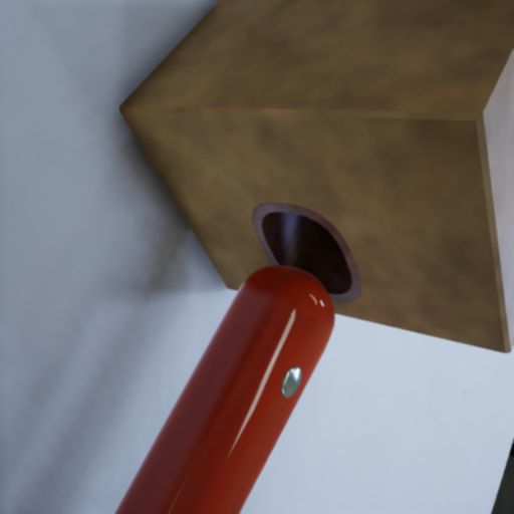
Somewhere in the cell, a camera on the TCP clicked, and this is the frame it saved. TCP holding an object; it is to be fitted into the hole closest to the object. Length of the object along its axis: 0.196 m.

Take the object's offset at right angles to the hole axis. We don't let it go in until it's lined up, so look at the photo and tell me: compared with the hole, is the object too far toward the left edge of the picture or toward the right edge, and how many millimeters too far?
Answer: Toward the right edge, 1.6 mm

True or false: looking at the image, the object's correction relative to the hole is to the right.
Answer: False

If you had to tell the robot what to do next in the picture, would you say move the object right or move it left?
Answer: I'd say move it left.

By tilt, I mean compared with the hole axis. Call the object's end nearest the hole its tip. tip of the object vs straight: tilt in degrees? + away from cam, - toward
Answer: -10°

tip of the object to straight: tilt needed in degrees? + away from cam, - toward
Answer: +10°

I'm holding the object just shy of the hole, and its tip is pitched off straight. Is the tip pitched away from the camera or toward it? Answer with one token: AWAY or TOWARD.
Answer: TOWARD

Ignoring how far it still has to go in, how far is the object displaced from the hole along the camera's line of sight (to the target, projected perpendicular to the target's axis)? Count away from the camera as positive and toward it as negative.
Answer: +2.7 mm

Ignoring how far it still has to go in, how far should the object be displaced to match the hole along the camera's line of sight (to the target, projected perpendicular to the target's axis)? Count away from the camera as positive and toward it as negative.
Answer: -2.7 mm
